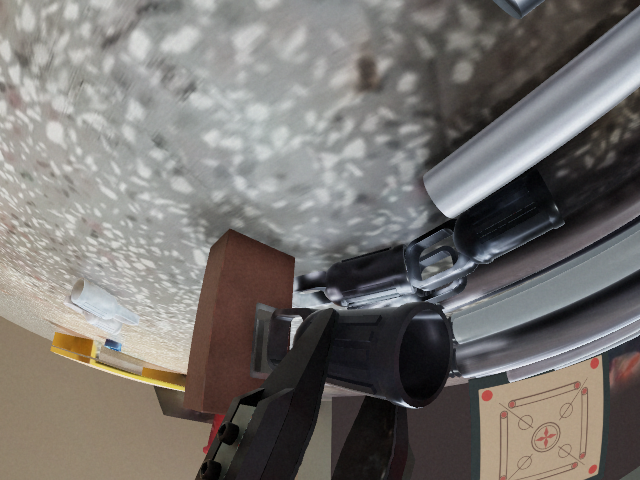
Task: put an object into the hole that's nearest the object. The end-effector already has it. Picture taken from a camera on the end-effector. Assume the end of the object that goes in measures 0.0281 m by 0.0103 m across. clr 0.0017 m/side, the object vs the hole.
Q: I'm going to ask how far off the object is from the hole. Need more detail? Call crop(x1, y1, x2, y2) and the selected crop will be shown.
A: crop(160, 160, 480, 480)
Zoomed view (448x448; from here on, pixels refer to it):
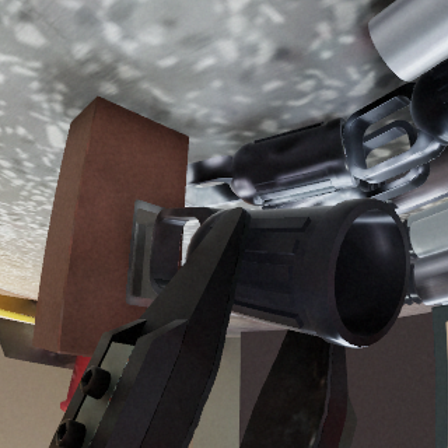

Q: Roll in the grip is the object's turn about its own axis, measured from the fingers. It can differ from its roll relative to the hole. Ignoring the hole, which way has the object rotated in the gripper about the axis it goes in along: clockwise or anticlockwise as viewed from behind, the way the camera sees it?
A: anticlockwise

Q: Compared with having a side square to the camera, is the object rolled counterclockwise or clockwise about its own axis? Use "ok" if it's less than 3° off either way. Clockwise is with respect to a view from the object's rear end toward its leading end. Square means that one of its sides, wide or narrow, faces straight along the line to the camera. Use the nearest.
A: Counterclockwise

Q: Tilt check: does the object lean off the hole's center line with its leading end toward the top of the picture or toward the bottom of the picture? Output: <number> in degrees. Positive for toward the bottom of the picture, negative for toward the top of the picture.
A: -12

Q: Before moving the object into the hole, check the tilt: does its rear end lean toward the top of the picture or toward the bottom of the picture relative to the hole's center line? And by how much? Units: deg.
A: 12° down

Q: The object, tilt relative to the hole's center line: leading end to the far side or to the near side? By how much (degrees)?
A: 10° to the far side

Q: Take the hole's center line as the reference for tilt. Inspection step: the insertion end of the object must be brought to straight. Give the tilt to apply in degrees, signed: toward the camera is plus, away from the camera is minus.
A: 10°

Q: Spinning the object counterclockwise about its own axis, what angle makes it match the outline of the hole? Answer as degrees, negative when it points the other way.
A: -7

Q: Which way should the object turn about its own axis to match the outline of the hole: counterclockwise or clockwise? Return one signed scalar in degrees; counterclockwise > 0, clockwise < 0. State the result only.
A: -7

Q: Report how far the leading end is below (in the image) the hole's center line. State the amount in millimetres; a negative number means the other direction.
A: -0.2

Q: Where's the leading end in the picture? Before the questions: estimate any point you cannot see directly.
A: (163, 250)

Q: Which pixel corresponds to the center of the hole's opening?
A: (150, 254)

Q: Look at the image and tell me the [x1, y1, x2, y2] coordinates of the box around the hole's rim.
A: [129, 207, 169, 300]

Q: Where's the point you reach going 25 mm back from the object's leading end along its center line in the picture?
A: (204, 258)

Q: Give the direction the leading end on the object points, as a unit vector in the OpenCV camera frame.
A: [-0.59, 0.20, 0.78]

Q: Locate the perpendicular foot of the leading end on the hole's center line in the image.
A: (162, 251)

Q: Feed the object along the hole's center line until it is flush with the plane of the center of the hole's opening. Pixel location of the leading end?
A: (151, 253)

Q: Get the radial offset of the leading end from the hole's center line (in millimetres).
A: 0.5
